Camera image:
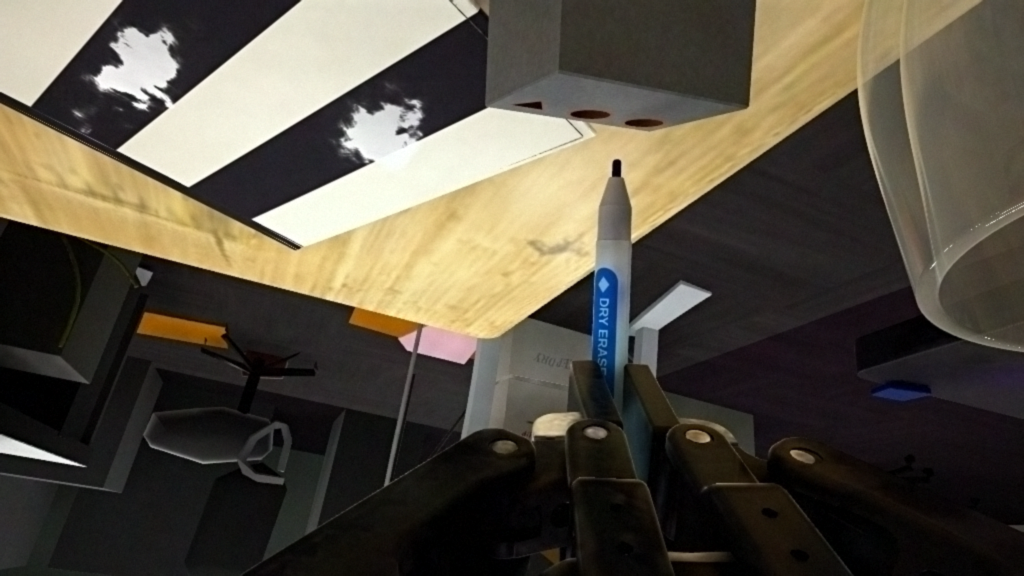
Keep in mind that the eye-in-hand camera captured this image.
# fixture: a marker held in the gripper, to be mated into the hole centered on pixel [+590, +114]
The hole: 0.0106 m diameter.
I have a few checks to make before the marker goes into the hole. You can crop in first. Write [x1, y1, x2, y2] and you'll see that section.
[520, 70, 750, 300]
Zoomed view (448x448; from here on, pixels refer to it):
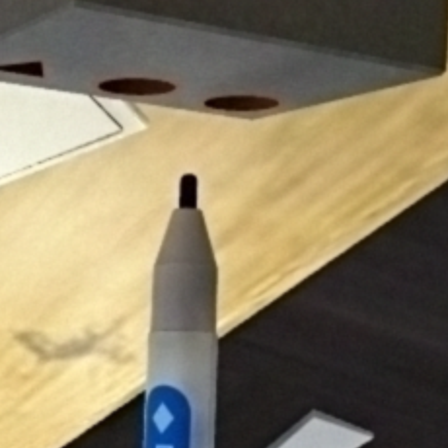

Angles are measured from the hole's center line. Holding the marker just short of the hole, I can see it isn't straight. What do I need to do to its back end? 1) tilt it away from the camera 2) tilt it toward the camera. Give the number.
1

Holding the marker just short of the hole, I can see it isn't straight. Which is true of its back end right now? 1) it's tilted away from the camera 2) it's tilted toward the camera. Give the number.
2

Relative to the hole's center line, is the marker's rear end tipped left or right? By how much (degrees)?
right, 1°

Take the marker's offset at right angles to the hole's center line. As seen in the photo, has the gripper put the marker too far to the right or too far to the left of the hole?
It has put it too far to the right.
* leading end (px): (189, 174)
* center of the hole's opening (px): (136, 87)
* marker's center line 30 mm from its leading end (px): (181, 391)
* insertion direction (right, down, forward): [0.04, -1.00, -0.06]

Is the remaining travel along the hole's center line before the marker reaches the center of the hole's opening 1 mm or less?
no
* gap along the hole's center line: 11.7 mm
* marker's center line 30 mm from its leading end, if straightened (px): (177, 391)
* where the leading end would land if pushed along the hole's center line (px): (193, 88)
